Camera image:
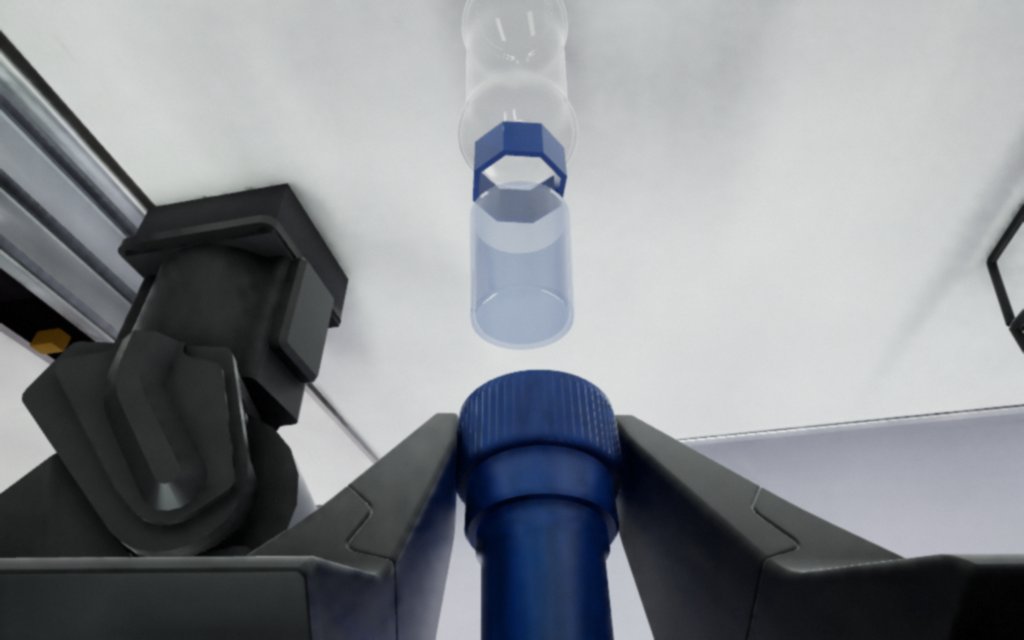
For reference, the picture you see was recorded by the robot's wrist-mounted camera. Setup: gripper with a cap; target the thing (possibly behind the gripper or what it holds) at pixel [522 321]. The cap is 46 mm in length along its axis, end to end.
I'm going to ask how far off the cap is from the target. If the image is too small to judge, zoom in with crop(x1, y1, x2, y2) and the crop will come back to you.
crop(200, 100, 740, 640)
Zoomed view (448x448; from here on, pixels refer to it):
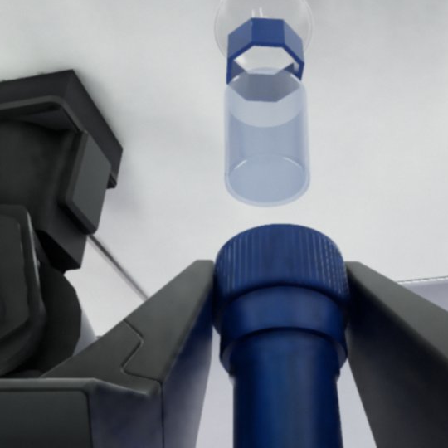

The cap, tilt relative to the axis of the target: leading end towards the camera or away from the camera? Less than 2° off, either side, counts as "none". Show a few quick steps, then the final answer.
If it were straight, the cap would be seen about 62° from end-on
It's seen about 51° from end-on
Its rear end leans 62 - 51 = 11° towards the camera, so its leading end points away from the camera
Answer: away

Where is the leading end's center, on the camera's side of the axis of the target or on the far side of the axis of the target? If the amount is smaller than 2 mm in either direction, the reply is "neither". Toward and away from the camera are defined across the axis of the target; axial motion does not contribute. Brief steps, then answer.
Leading end at [278, 266], target at [267, 183]
Gap along the axis ≈ 19.7 mm
Pushed straight on, it lands at [276, 193]
Its miss has a component of 10.1 px away from the camera
Scale that way ≈ 2.51 px/mm
Offset = 10.1 / 2.51 = 4.0 mm
Answer: far side

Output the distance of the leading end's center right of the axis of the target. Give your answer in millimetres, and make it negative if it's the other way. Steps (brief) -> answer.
Leading end at [278, 266], target at [267, 183]
Gap along the axis ≈ 19.7 mm
Pushed straight on, it lands at [276, 193]
Its miss has a component of 8.2 px right
Scale that way ≈ 4.21 px/mm
Offset = 8.2 / 4.21 = 1.9 mm
Answer: 1.9

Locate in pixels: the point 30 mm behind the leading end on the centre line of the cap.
[285, 403]

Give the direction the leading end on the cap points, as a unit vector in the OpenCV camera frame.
[-0.01, -0.67, 0.74]

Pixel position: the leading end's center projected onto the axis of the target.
[269, 258]
